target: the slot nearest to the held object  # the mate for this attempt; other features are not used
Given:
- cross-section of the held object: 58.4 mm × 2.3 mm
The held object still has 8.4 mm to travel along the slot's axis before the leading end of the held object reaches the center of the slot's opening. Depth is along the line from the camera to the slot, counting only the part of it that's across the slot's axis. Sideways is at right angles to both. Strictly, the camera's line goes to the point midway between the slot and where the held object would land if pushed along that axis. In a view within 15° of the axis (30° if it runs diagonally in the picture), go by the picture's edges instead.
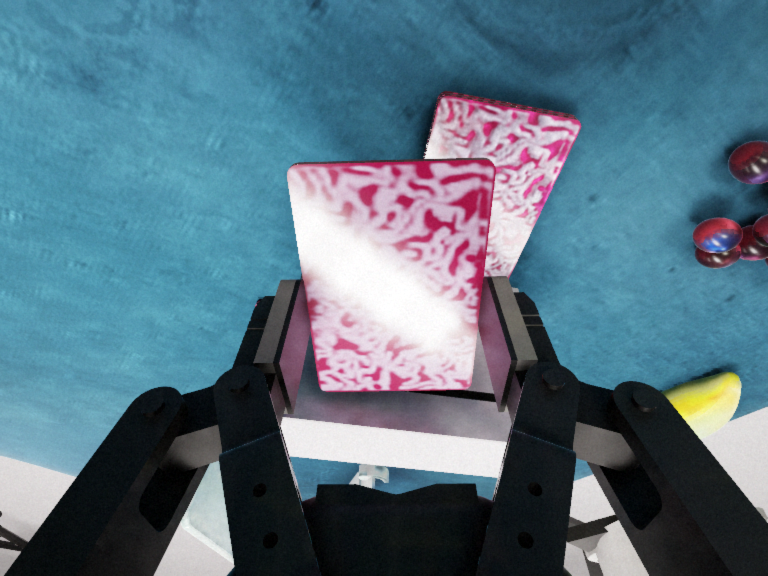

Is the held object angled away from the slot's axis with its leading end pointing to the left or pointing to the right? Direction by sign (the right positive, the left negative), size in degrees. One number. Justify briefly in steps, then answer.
Leading end at (395, 388)
50 mm back along its center line: (392, 279)
If it were straight, that would be at (424, 296)
The difference has a component of 36.5 px to the left
At about 3.11 px/mm, that's 36.5 / 3.11 = 11.7 mm
Its rear end leans asin(11.7 / 50) = 14° that way, so its leading end points to the right
=> +14
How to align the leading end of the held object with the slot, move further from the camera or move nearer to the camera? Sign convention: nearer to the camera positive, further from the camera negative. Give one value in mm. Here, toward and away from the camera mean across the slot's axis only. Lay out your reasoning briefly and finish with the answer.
Leading end at (395, 388), slot at (445, 392)
Gap along the axis ≈ 8.4 mm
Pushed straight in, it lands at (391, 400)
Its miss has a component of 29.4 px nearer to the camera
Scale that way ≈ 1.99 px/mm
Offset = 29.4 / 1.99 = 14.8 mm
=> -14.8
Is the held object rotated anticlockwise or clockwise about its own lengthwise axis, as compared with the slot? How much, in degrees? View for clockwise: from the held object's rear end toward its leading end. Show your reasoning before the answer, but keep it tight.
Across its leading end, its midline runs from (322, 389) to (468, 387)
Matched to the slot, that would run from (322, 389) to (468, 388)
So it's rolled about 1° anticlockwise
=> anticlockwise, 1°
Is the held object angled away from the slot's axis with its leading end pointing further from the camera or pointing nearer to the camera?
nearer
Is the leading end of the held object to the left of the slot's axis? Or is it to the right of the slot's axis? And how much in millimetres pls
left, 19.4 mm
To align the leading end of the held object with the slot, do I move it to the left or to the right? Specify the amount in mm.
right, 19.4 mm
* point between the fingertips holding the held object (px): (393, 303)
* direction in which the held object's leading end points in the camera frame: [0.03, 0.84, 0.54]
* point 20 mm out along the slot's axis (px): (459, 362)
